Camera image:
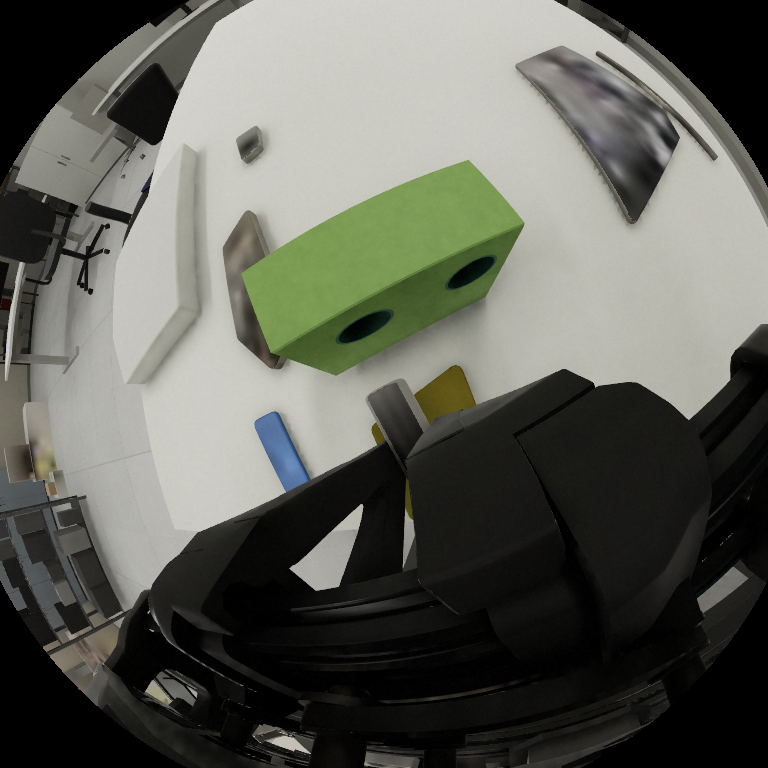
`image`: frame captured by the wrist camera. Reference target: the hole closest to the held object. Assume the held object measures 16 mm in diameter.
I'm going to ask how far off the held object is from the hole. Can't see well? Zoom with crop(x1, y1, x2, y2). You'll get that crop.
crop(190, 260, 420, 490)
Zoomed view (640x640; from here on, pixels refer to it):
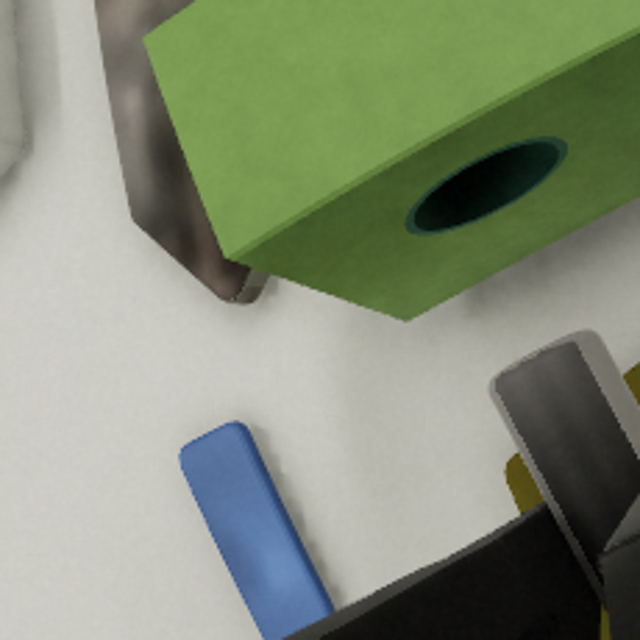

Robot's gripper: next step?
Move the held object 4.1 mm right. Then push it straight in.
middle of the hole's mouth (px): (487, 188)
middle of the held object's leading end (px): (537, 353)
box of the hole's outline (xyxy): [414, 142, 559, 230]
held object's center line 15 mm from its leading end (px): (594, 457)
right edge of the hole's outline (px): (559, 151)
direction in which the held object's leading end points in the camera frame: [-0.47, -0.88, 0.09]
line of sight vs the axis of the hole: 72°
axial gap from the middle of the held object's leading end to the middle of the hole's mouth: 22.5 mm
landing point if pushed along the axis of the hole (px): (460, 203)
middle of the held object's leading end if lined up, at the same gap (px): (566, 338)
